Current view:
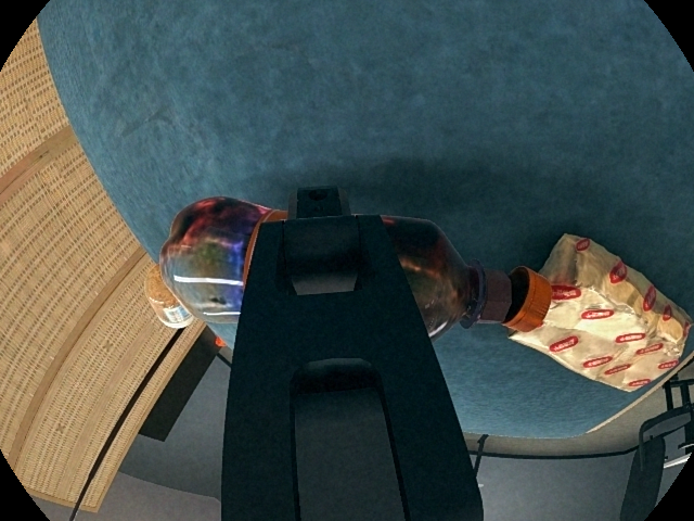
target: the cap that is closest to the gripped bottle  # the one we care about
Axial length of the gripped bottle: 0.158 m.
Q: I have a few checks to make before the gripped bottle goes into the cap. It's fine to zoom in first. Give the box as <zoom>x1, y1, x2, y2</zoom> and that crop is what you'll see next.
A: <zoom>420, 220, 590, 390</zoom>
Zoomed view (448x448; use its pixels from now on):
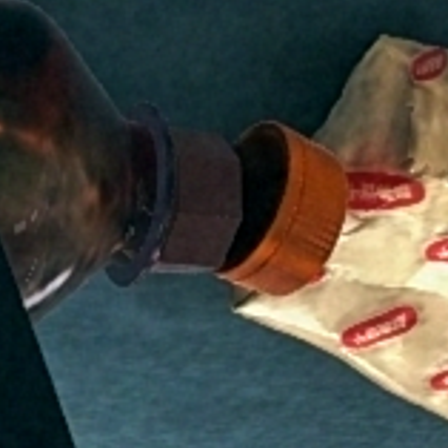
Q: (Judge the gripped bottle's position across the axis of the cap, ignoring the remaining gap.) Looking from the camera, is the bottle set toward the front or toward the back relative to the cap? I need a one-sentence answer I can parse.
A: It is set toward the front.
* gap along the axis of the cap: 8.4 mm
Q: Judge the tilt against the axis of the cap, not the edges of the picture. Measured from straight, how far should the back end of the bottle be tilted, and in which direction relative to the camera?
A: 2°, away from the camera
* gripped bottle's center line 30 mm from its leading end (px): (54,187)
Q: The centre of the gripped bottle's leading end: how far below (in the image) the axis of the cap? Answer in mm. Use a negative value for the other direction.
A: +3.9
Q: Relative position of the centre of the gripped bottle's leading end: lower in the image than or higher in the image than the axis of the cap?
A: lower
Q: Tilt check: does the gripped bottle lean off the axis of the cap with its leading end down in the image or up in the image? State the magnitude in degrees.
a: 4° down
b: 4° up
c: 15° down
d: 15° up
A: d
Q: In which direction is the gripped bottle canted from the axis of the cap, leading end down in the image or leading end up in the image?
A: up
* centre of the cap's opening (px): (241,196)
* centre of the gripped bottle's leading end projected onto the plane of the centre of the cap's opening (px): (244,221)
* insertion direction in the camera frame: [0.92, 0.38, -0.11]
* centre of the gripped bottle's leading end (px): (209,205)
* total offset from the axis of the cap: 6.4 mm
